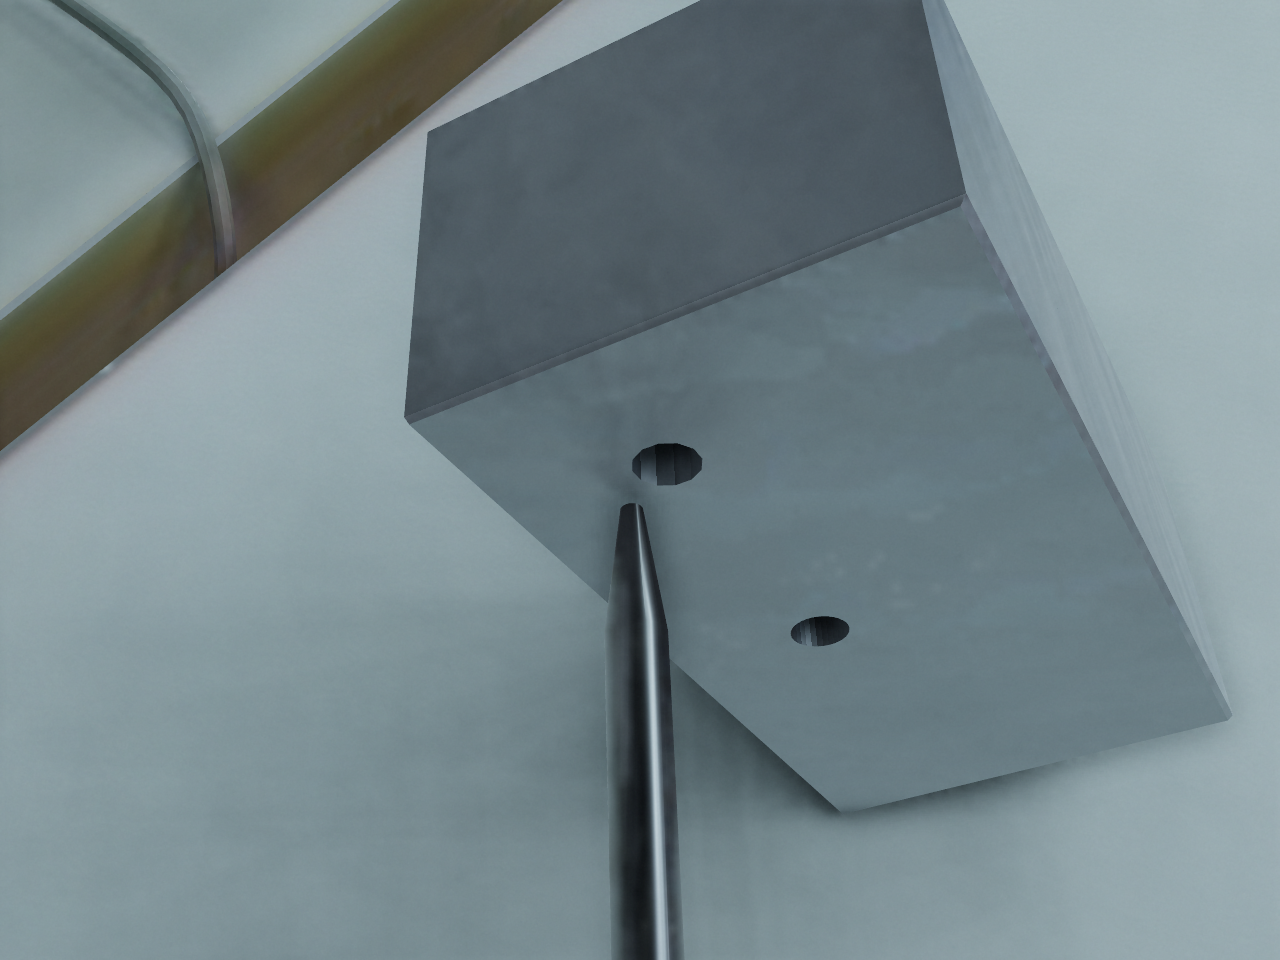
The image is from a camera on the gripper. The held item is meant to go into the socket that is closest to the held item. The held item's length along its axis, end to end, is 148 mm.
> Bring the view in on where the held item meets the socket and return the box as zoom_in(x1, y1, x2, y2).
zoom_in(270, 310, 860, 900)
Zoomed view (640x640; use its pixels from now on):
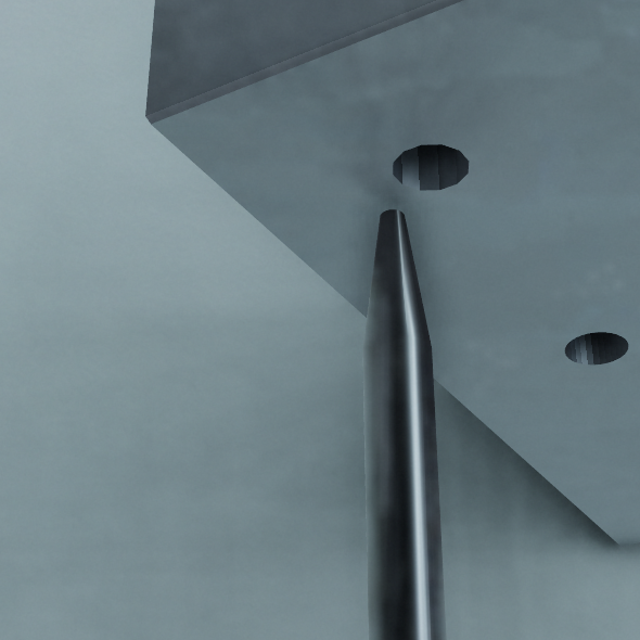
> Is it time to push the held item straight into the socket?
Not yet. Move the held item 3 mm to the right and 4 mm nearer to the camera. Then guide it straight in.
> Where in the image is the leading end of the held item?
(392, 216)
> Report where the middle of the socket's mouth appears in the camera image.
(430, 167)
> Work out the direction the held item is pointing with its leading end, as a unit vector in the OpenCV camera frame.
[-0.03, -0.80, 0.59]
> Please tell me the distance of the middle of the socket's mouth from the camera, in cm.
11.3 cm
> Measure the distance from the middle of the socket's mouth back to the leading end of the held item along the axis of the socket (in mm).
1 mm
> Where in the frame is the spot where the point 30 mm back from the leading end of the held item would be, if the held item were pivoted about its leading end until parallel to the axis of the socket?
(405, 621)
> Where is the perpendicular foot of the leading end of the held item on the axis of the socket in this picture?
(431, 183)
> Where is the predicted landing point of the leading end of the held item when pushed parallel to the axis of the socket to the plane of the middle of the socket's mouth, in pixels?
(391, 201)
